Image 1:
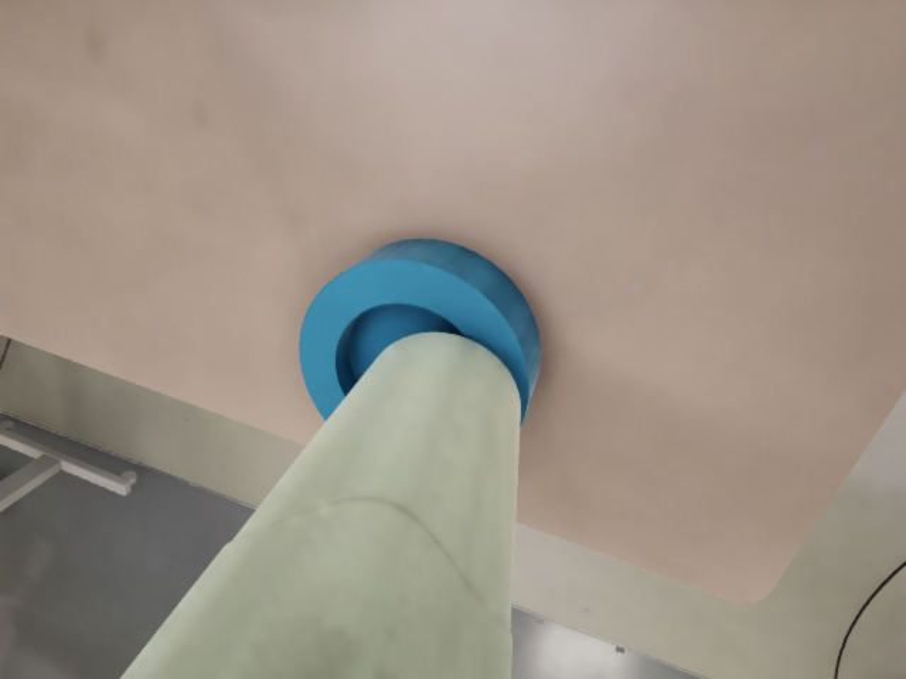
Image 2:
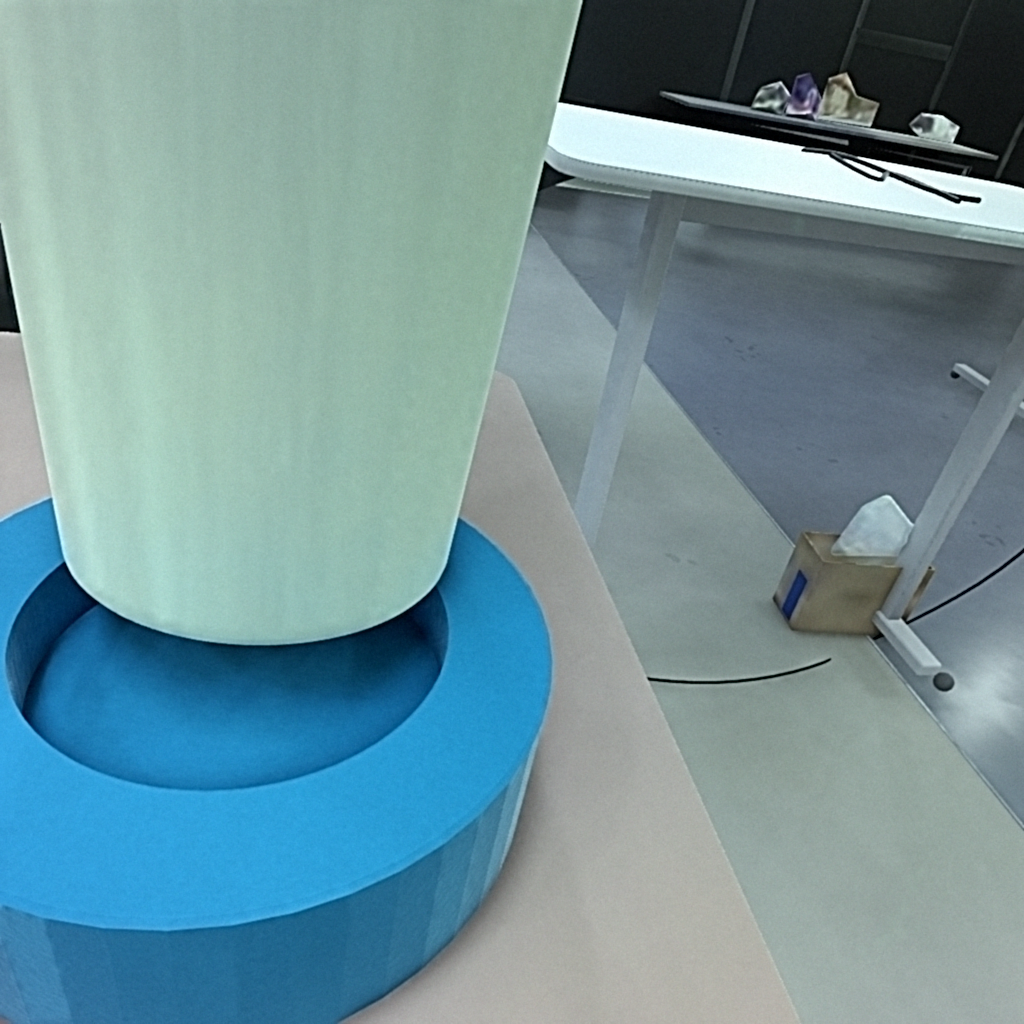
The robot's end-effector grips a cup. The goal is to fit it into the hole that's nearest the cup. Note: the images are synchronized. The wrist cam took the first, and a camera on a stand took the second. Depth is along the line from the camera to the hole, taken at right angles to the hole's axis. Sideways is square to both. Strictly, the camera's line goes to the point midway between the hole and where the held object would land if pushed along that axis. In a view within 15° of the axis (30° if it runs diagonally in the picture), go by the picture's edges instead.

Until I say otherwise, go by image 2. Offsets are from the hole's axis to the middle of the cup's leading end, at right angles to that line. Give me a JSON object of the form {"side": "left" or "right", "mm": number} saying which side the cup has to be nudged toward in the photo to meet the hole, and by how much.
{"side": "left", "mm": 4}

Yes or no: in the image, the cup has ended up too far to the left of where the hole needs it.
No

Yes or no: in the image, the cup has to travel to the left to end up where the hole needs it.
Yes

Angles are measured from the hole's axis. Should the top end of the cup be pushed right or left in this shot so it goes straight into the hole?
Left.

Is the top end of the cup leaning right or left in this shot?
Right.

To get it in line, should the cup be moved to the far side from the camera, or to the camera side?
To the camera side, 17 mm.

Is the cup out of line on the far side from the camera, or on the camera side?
On the far side from the camera, 17 mm.

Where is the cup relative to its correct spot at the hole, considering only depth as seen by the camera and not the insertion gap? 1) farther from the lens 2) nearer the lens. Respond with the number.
1

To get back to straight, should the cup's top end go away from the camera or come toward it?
Toward

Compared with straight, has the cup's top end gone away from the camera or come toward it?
Away

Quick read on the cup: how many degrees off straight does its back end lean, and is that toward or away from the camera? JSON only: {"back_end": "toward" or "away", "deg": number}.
{"back_end": "away", "deg": 6}
